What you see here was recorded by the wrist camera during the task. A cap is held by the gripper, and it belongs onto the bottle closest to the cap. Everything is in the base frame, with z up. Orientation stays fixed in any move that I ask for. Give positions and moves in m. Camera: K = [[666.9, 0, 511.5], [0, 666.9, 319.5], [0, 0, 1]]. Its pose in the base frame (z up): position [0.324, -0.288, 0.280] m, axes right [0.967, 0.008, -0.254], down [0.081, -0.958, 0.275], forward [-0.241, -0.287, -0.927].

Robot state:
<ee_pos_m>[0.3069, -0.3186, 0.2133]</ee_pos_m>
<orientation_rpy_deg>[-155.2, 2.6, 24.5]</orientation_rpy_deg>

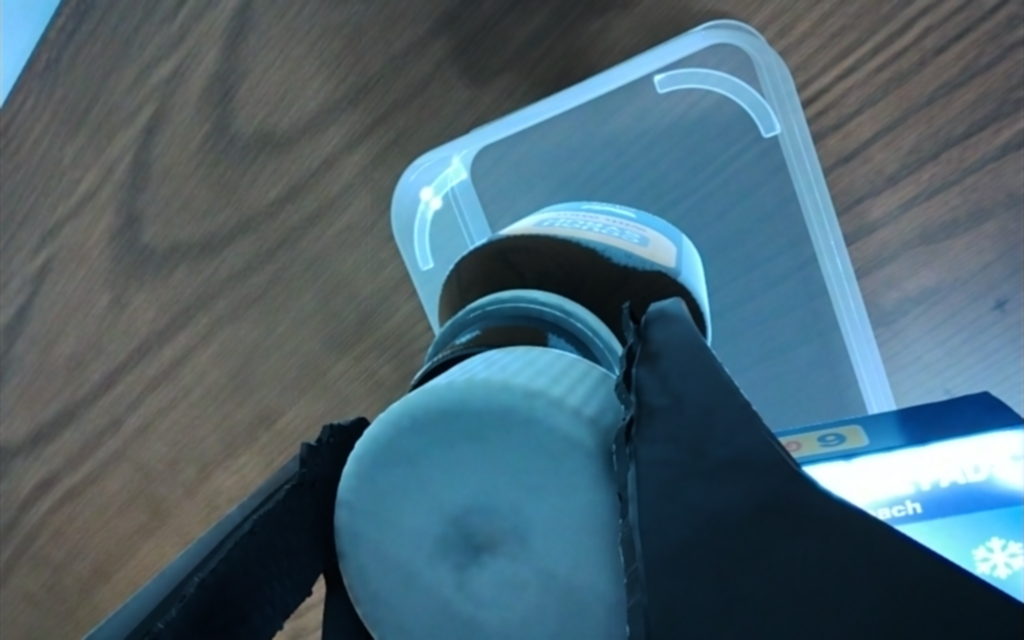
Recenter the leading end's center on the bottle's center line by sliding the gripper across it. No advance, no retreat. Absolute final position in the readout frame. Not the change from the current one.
[0.3006, -0.3184, 0.2133]
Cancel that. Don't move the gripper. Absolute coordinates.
[0.3069, -0.3186, 0.2133]
